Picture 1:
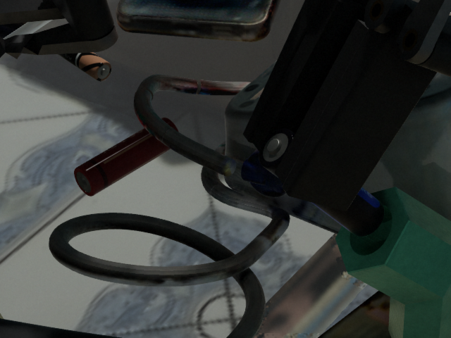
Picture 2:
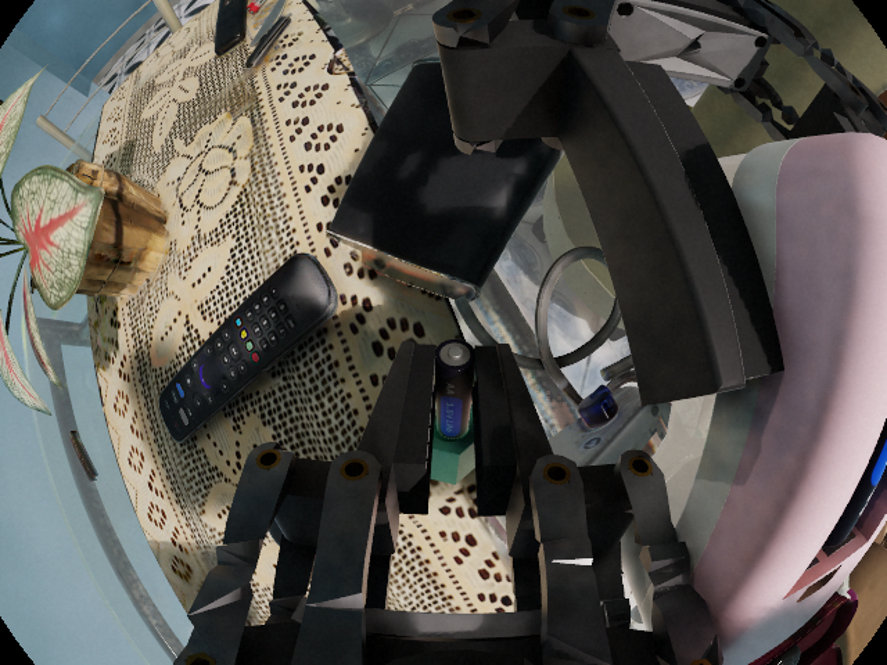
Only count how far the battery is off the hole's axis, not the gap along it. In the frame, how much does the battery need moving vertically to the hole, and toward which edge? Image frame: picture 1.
2.6 mm, toward the bottom edge
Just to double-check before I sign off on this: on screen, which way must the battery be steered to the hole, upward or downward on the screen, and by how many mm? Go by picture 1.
Downward, 2.6 mm
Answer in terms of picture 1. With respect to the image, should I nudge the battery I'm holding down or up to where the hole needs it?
down
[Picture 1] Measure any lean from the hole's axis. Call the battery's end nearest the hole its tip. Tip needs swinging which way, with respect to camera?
Toward the camera.
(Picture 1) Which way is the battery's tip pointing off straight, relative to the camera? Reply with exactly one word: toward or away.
away
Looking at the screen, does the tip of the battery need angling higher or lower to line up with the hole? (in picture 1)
Higher
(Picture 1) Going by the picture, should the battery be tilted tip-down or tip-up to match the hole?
tip-up
